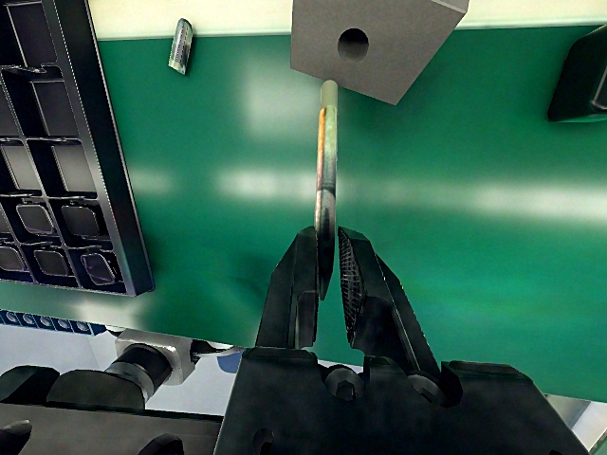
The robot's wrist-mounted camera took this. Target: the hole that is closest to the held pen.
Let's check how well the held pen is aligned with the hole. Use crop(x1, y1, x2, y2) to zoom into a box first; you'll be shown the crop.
crop(280, 0, 450, 170)
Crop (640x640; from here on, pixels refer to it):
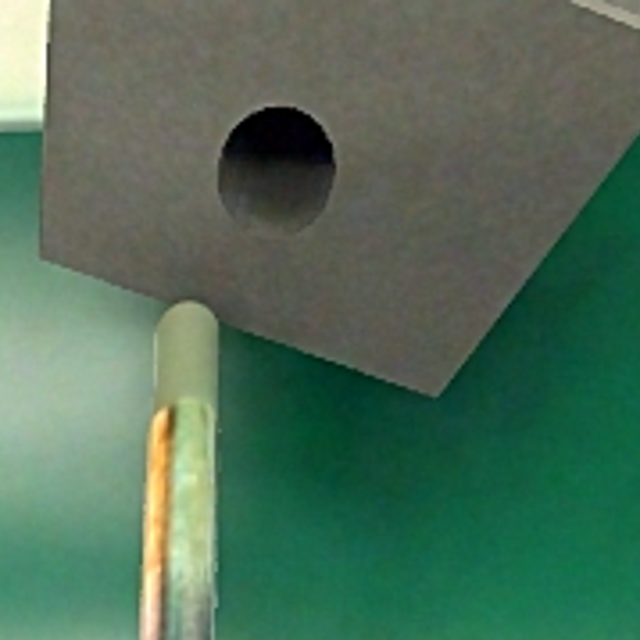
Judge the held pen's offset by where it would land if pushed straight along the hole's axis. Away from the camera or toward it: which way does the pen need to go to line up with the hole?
toward
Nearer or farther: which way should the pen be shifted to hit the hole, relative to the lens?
Nearer
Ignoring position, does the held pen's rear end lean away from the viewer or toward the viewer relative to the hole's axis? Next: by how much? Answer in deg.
0°
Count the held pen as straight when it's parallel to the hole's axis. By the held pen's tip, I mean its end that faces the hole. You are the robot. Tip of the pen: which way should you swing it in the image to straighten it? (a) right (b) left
a
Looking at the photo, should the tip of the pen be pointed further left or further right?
It should be pointed further right.
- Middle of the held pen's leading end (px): (187, 325)
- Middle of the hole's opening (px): (274, 177)
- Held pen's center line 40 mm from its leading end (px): (179, 565)
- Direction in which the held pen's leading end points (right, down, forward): [0.05, -0.99, 0.15]
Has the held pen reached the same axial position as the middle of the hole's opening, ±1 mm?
No
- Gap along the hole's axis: 7.0 mm
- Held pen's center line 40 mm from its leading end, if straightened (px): (120, 553)
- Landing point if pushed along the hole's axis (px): (198, 288)
